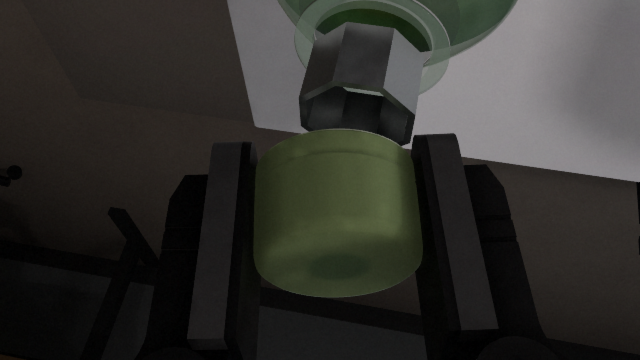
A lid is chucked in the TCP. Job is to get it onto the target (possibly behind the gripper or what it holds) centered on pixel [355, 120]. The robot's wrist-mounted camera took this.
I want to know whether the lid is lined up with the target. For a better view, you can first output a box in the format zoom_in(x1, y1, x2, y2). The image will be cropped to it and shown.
zoom_in(140, 0, 490, 350)
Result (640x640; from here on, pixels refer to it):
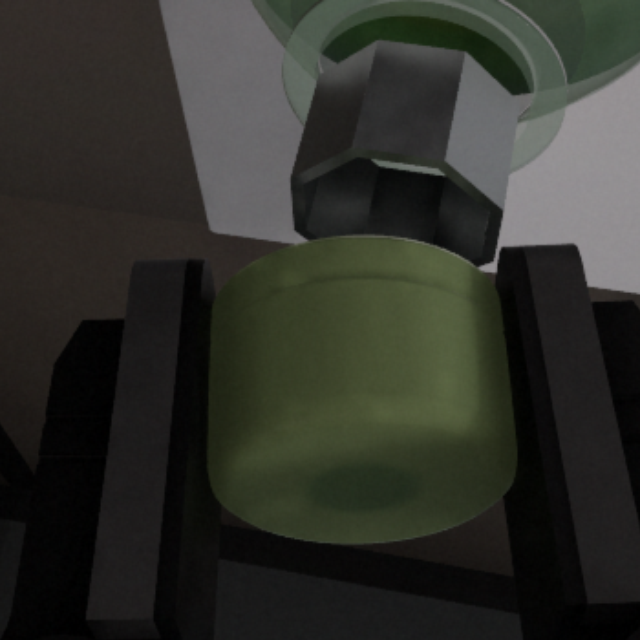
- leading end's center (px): [355, 324]
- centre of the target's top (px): [394, 221]
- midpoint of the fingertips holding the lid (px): [357, 360]
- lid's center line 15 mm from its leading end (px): [361, 459]
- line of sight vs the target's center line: 54°
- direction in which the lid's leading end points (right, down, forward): [-0.03, -0.84, 0.55]
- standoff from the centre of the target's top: 13 mm
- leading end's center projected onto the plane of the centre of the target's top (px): [379, 217]
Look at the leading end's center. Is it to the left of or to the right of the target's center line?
left
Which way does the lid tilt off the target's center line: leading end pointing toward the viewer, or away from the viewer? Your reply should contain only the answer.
away
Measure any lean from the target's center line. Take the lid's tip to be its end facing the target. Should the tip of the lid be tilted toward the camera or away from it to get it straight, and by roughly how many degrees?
Toward the camera, 4°
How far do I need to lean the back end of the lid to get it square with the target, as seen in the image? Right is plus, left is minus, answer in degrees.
-13°
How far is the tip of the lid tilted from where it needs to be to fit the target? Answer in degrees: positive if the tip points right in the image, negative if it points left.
-13°
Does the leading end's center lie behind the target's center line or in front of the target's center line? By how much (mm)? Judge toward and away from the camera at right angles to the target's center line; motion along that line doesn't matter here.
0 mm
